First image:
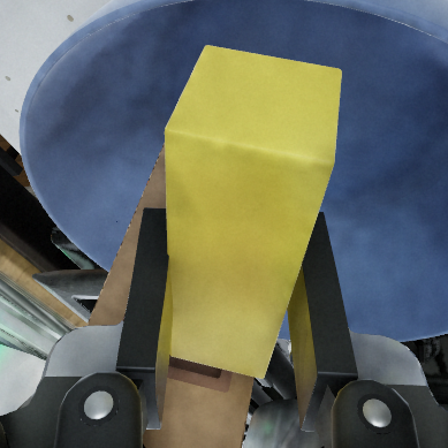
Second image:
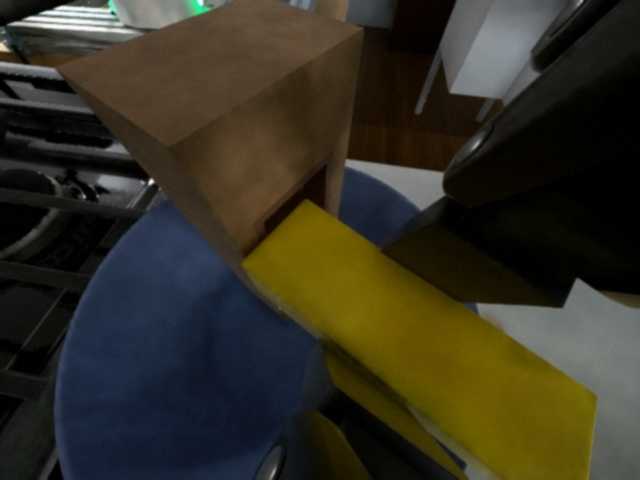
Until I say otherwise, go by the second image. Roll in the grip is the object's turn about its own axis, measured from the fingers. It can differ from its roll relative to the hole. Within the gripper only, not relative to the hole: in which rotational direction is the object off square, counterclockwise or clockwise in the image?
Clockwise

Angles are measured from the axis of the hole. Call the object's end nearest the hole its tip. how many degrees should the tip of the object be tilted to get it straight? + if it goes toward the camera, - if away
-4.5°

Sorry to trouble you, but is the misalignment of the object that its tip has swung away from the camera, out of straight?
No

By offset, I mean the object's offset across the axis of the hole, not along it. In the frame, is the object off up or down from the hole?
down

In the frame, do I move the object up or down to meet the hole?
up

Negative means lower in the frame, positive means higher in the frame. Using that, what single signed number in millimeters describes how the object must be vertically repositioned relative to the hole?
+12 mm

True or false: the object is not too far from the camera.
True

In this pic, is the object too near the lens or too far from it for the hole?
Too near
